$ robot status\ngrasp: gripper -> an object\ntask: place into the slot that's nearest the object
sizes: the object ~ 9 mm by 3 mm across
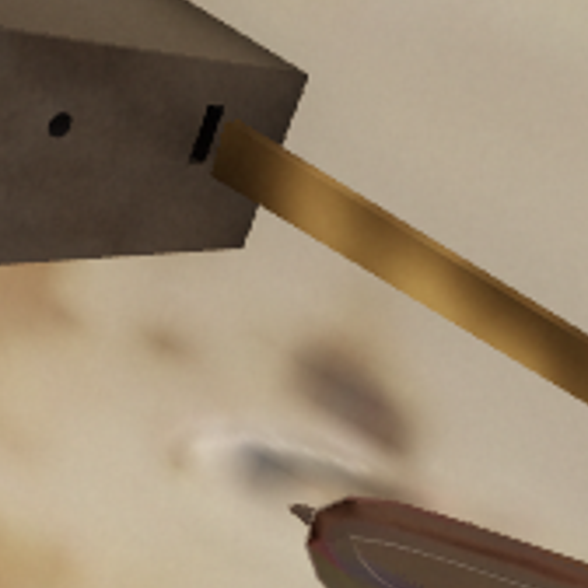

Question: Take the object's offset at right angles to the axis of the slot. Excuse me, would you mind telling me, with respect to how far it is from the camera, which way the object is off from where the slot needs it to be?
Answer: Too near the camera
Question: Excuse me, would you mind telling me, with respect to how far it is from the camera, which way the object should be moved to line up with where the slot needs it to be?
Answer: Farther from the camera
